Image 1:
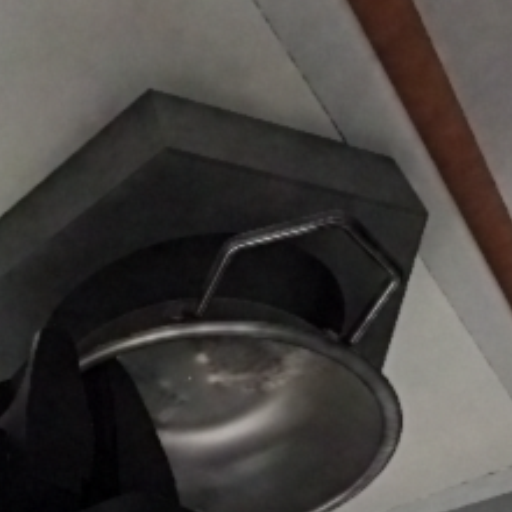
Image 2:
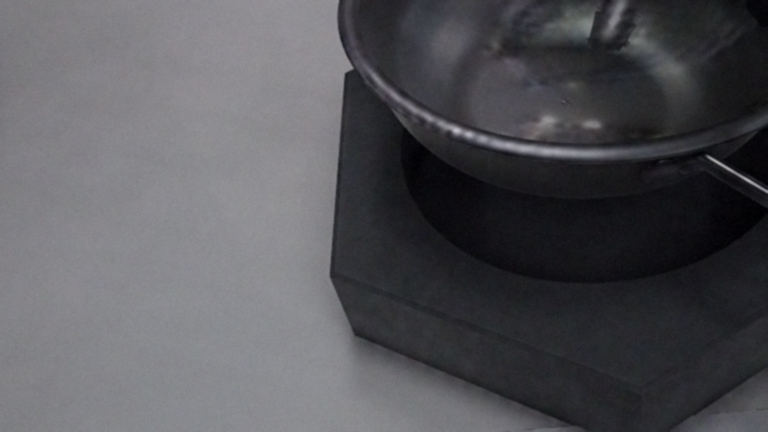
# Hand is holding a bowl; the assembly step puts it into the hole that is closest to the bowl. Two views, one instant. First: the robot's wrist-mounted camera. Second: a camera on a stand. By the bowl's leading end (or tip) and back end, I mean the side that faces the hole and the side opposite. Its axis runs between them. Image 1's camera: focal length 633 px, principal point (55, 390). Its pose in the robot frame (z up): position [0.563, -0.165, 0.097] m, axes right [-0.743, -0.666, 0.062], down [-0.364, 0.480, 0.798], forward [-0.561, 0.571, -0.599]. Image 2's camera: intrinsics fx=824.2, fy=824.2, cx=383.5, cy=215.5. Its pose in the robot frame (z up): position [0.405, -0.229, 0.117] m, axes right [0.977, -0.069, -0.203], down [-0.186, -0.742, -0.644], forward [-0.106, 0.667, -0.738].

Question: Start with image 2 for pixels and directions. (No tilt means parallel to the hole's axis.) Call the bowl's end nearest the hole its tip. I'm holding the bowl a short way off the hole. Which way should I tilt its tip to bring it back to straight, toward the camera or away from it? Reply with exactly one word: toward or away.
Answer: away

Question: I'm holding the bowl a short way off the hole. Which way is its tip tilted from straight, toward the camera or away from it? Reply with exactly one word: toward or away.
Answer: toward

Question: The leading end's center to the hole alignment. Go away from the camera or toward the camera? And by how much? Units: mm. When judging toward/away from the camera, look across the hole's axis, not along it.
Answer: 3.2 mm toward

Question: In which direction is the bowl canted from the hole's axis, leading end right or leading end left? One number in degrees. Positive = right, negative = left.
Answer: -6

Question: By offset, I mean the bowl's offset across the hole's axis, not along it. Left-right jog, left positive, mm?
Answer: -4.1 mm

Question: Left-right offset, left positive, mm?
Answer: 4.1 mm
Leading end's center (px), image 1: (187, 376)
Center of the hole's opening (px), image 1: (187, 353)
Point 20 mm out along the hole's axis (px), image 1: (201, 409)
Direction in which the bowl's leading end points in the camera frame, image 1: [0.04, -0.77, 0.64]
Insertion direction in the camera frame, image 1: [-0.06, -0.80, 0.60]
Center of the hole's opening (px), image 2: (586, 128)
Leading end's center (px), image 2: (567, 104)
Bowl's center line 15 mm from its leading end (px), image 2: (571, 50)
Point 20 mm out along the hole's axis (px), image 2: (584, 60)
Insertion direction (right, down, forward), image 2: [0.20, 0.64, 0.74]
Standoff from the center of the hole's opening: 4.7 mm
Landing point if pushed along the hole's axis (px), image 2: (567, 119)
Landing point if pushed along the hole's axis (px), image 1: (184, 364)

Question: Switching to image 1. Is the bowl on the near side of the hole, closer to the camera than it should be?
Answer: No

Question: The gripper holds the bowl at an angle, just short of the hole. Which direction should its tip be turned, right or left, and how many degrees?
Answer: Left, 5 degrees
